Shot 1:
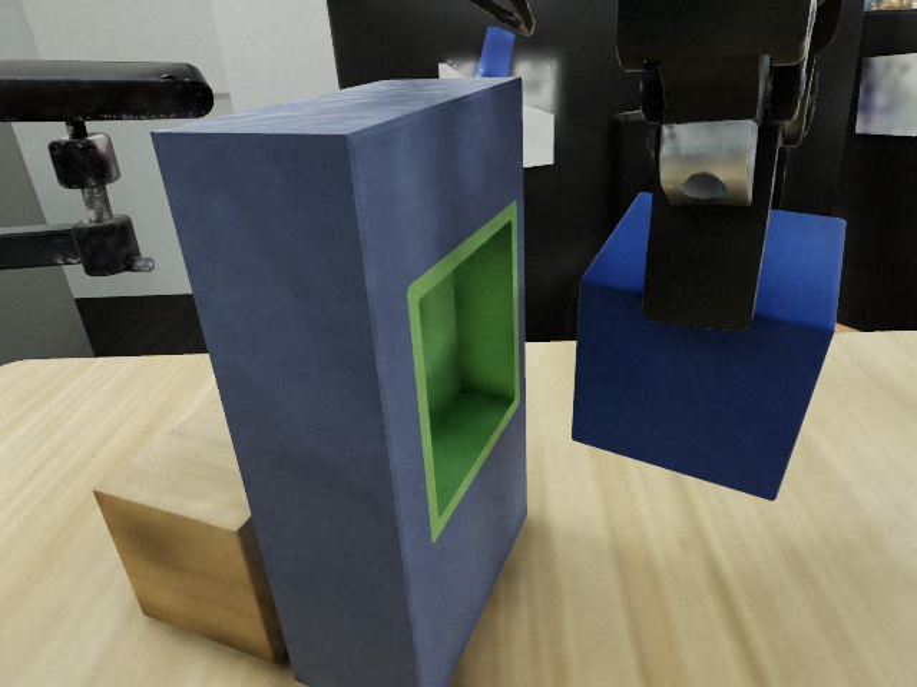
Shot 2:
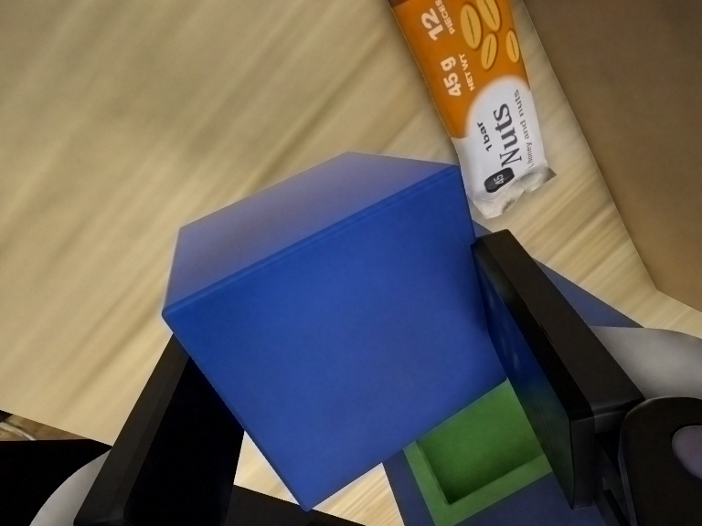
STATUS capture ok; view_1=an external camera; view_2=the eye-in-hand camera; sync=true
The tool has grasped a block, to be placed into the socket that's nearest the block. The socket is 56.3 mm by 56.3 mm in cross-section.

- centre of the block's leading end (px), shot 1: (605, 314)
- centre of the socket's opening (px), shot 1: (477, 360)
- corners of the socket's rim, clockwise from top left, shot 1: (418, 300), (511, 218), (515, 398), (438, 520)
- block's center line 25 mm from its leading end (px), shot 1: (700, 334)
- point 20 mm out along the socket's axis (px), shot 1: (555, 371)
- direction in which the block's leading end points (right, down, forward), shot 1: [-0.88, -0.23, 0.41]
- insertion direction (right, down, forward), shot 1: [-0.92, -0.13, 0.37]
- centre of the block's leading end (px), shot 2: (366, 373)
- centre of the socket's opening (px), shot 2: (482, 372)
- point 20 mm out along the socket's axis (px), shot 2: (467, 328)
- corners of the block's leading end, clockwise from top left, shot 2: (264, 368), (400, 292), (510, 380), (305, 516)
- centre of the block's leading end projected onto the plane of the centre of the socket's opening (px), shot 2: (397, 425)
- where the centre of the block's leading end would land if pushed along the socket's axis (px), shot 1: (516, 304)
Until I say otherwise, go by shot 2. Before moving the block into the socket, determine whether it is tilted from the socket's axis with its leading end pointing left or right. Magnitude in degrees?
left, 4°
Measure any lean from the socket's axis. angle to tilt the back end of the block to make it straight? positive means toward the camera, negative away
+4°
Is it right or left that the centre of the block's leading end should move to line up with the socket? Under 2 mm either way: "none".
right
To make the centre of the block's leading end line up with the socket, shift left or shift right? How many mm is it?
right, 31 mm
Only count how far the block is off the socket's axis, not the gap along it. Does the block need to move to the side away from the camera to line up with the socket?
Yes
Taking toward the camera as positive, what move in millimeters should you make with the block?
-5 mm
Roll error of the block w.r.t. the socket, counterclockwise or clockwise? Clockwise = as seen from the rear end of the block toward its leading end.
counterclockwise
